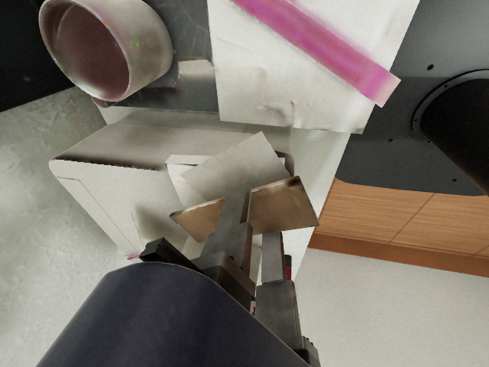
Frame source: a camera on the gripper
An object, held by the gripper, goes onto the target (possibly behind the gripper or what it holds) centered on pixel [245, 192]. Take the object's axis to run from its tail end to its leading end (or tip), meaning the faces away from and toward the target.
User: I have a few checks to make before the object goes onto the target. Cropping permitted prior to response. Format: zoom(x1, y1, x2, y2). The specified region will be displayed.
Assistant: zoom(120, 50, 350, 280)
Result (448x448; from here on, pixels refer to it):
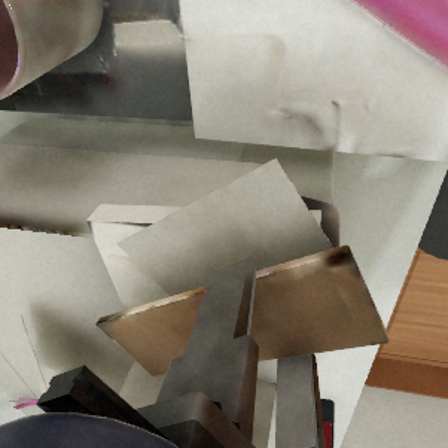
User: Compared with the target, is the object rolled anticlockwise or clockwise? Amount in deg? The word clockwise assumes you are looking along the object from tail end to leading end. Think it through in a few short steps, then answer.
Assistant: Across its leading end, its midline runs from (128, 346) to (370, 292)
Matched to the target, that would run from (135, 353) to (364, 281)
So it's rolled about 5° clockwise
Final answer: 5 deg clockwise
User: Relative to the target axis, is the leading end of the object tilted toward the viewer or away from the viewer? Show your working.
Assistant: If it were straight, the object would be seen about 54° from end-on
It's seen about 50° from end-on
Its tail end leans 54 - 50 = 4° toward the viewer, so its leading end points away from the viewer
Final answer: Away
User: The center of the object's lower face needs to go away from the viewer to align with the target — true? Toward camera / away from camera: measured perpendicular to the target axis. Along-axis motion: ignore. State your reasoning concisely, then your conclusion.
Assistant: Leading end at (229, 324), target at (244, 278)
Gap along the axis ≈ 24.0 mm
Pushed straight on, it lands at (238, 289)
Its miss has a component of 12.5 px away from the viewer
Scale that way ≈ 1.27 px/mm
Offset = 12.5 / 1.27 = 9.8 mm
Final answer: No
